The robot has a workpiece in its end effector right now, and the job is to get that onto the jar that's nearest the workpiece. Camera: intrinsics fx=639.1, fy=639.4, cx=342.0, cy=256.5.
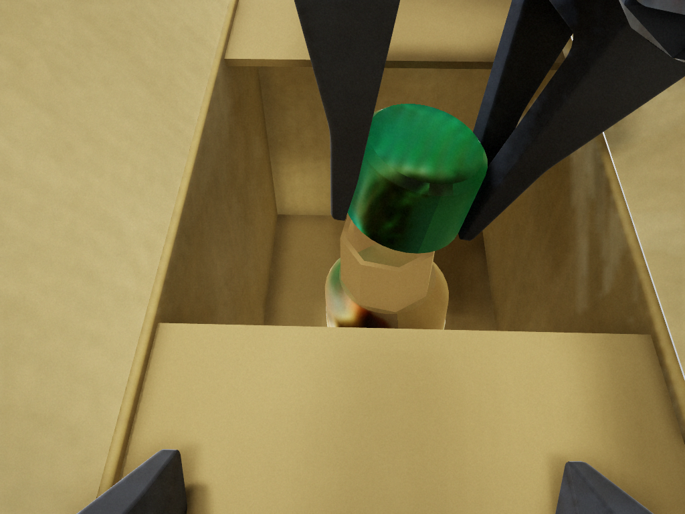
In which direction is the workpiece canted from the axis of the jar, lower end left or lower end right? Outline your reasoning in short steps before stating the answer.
Lower end at x=403, y=206
20 mm back along its center line: x=424, y=151
If it were straight, that would be at x=408, y=150
The difference has a component of 15.8 px right
At about 4.17 px/mm, that's 15.8 / 4.17 = 3.8 mm
Its top leans asin(3.8 / 20) = 11° that way, so its lower end points left
So: left

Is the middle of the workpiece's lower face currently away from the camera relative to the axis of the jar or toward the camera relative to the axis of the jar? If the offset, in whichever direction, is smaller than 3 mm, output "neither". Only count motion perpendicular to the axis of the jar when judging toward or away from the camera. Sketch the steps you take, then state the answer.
Lower end at x=403, y=206, jar at x=389, y=231
Gap along the axis ≈ 5.3 mm
Pushed straight on, it lands at x=401, y=220
Its miss has a component of 12.5 px away from the camera
Scale that way ≈ 2.78 px/mm
Offset = 12.5 / 2.78 = 4.5 mm
So: away
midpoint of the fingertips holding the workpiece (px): x=400, y=217
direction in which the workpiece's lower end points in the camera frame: [-0.18, 0.61, 0.77]
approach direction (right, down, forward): [0.01, 0.62, 0.78]
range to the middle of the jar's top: 17.2 cm
